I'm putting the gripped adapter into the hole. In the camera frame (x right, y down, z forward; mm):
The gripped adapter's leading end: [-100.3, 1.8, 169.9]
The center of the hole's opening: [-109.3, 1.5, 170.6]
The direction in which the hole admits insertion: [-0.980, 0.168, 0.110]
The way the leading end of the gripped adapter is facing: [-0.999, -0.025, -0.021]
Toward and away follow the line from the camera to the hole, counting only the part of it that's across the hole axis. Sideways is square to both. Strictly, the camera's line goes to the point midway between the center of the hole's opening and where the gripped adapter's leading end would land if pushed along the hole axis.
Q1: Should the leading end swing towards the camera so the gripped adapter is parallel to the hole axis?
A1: No

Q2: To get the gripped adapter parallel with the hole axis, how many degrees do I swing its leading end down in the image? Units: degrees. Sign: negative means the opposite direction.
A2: 12

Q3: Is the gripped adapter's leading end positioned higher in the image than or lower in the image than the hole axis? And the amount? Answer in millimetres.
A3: Lower, 1.9 mm

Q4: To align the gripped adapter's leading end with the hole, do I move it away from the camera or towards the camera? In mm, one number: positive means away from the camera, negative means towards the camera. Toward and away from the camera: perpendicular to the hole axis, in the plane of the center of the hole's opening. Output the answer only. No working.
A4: -0.1
